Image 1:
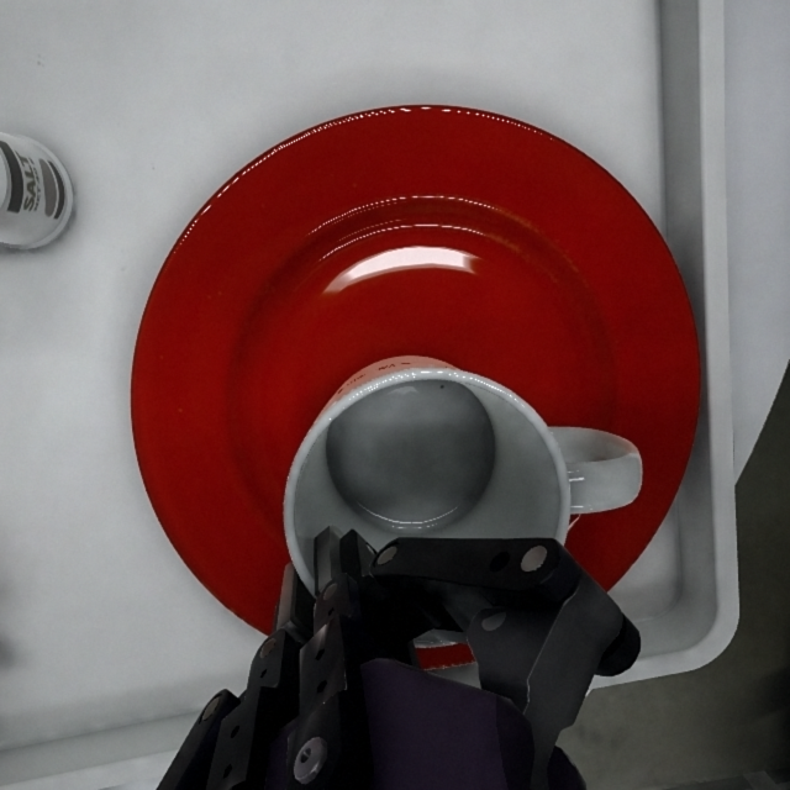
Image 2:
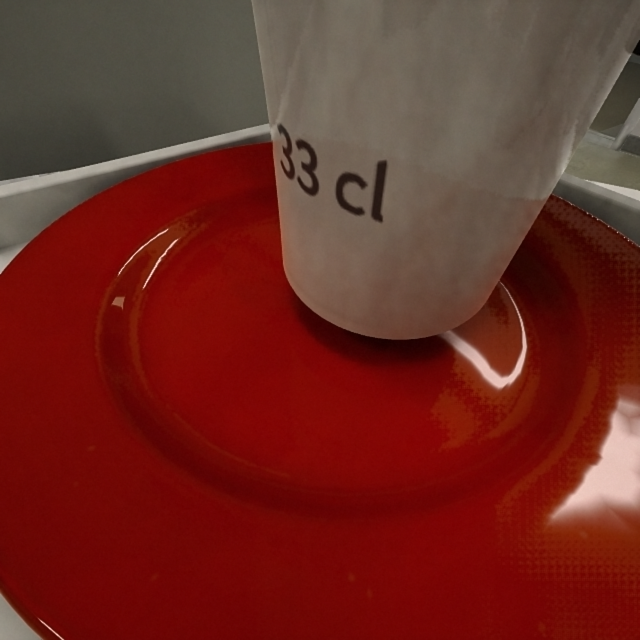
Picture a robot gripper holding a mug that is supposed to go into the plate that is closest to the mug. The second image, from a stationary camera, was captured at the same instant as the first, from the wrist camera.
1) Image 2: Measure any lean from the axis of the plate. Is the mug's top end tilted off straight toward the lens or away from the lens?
Toward the lens, 7 degrees.
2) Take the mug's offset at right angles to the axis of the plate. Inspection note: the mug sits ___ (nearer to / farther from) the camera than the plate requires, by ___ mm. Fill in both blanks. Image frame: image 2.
Nearer to, 3.7 mm
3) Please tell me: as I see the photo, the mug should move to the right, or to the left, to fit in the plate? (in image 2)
To the left
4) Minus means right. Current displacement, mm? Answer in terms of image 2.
-24.8 mm
